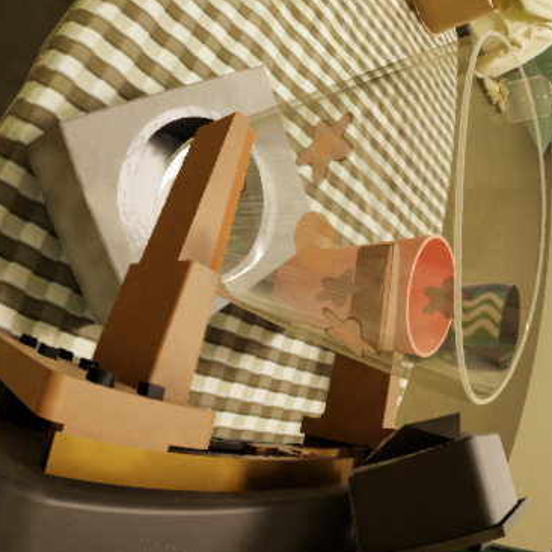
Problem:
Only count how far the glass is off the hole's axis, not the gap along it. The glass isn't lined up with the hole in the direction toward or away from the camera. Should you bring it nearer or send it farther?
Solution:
Farther

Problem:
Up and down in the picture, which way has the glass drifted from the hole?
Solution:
Down

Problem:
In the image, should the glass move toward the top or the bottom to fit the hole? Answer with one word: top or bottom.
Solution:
top

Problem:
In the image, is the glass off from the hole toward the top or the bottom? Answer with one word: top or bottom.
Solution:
bottom

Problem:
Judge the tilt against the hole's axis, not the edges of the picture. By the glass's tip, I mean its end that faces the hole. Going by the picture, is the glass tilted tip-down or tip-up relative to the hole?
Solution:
tip-up

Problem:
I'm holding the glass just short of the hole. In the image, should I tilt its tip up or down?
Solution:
Down
